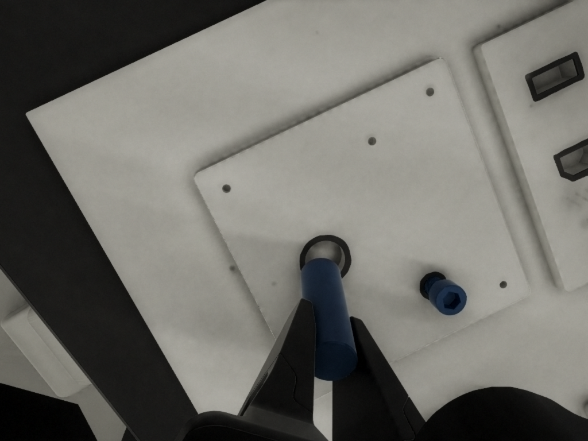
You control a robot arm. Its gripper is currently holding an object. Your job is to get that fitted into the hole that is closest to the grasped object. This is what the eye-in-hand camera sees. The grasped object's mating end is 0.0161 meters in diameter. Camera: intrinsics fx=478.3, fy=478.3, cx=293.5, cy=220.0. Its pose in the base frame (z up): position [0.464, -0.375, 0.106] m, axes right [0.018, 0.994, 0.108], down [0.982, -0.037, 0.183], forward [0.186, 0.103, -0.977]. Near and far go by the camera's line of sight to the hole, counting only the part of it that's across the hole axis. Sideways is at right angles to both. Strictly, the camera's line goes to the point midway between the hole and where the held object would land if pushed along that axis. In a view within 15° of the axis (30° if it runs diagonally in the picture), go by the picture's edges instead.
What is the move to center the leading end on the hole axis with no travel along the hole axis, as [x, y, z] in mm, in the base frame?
[-3.2, 3.6, 0.0]
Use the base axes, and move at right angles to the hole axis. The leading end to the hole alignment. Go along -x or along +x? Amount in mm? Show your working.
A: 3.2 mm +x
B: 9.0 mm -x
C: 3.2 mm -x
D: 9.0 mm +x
Move right ≈ 4.7 mm, along [-0.49, 0.87, 0.00]
Move to the far side ≈ -1.0 mm, along [0.87, 0.49, 0.00]
x: 4.7 × -0.49 + -1.0 × 0.87 = -3.2 mm
Answer: C
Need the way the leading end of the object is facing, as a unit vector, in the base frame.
[-0.26, 0.08, -0.96]
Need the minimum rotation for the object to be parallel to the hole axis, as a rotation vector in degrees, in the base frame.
[-5, -15, 0]
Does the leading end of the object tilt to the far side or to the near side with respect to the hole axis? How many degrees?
11° to the near side
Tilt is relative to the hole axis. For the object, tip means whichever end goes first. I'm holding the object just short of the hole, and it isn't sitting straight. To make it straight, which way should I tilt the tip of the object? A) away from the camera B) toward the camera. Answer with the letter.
A
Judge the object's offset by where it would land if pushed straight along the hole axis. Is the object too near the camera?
No
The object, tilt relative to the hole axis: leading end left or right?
Right
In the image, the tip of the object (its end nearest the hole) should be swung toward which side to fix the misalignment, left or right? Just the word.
left
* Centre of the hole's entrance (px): (325, 260)
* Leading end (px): (320, 274)
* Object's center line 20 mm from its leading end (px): (324, 304)
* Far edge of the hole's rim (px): (335, 277)
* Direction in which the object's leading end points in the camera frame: [-0.02, -0.44, 0.90]
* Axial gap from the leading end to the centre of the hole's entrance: 8.5 mm
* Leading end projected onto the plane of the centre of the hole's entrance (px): (317, 268)
